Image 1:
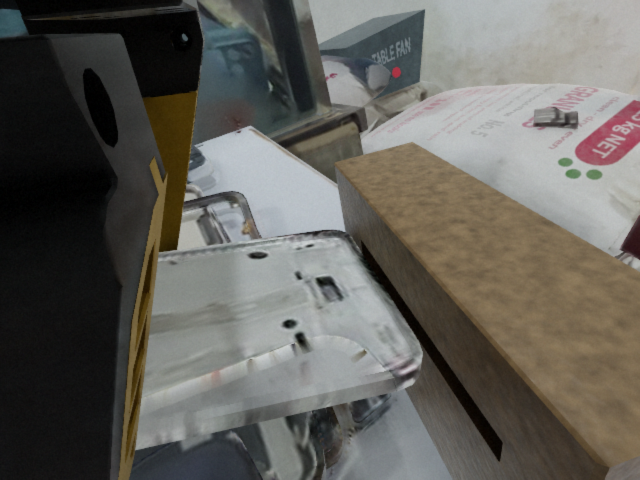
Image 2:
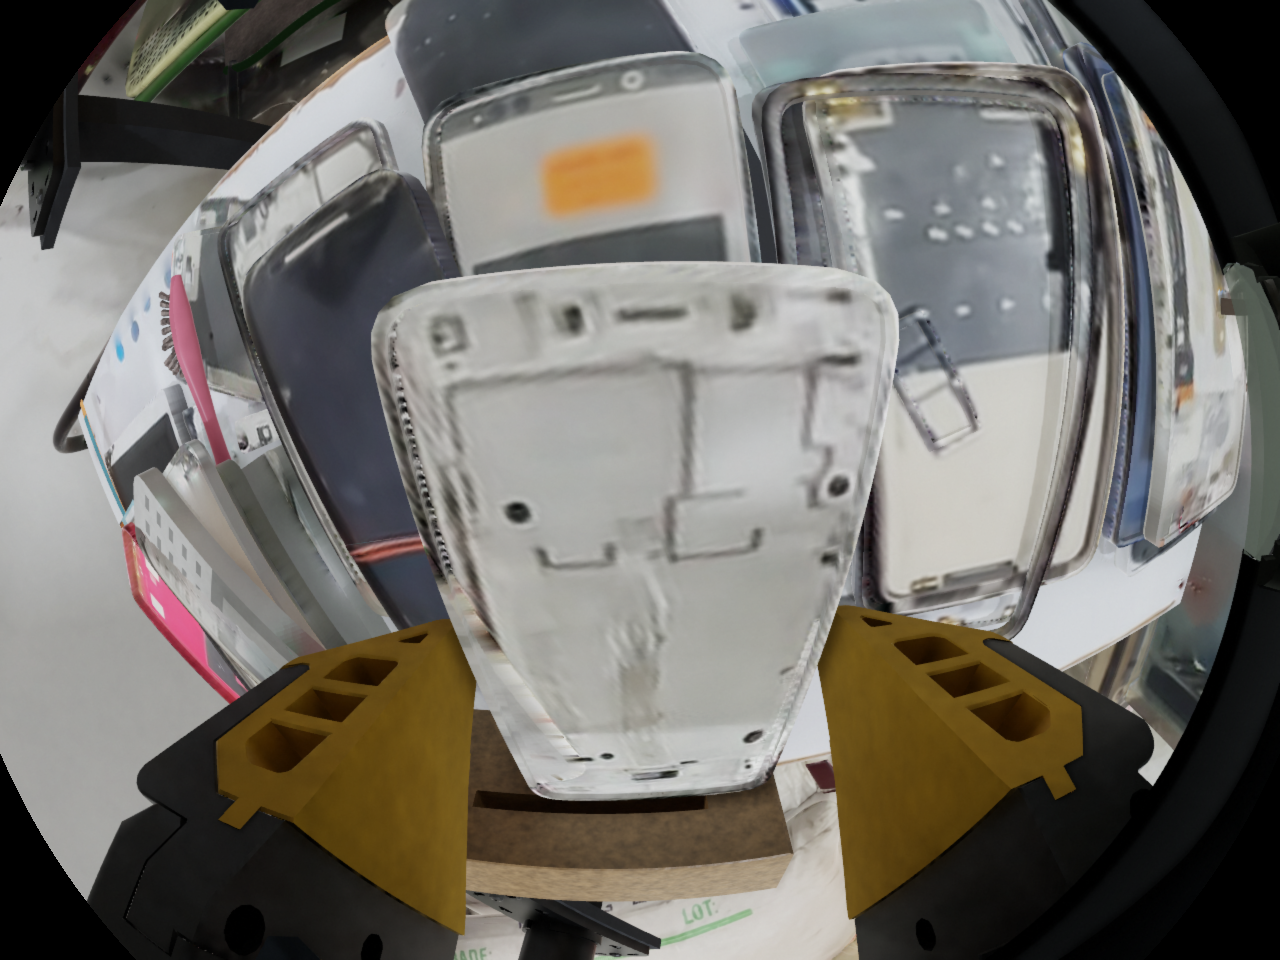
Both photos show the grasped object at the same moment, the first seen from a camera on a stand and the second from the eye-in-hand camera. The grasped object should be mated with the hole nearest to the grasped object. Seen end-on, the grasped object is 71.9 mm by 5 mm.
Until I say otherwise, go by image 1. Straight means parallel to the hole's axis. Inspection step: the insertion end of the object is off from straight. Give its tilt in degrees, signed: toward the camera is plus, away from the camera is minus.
-5°
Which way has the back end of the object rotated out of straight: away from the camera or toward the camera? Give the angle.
Toward the camera, 5°
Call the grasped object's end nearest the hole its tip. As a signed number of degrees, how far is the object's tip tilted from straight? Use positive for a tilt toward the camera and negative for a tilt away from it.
-5°
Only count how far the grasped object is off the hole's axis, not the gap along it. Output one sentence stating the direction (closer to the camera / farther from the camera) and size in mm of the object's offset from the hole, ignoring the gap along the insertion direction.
The object is 16.9 mm farther from the camera.
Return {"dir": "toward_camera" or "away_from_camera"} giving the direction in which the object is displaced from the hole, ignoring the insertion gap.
{"dir": "away_from_camera"}
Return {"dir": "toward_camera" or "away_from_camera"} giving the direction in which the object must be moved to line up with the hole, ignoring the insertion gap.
{"dir": "toward_camera"}
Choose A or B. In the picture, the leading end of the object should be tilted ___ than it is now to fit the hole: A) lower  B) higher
B
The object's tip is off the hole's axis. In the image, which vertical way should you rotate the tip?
Up
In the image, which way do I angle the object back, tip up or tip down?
Tip up
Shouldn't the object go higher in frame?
No
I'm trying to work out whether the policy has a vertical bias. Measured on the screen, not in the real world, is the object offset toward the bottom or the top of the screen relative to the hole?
Top
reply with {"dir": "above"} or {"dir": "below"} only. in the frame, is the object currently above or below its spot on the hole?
{"dir": "above"}
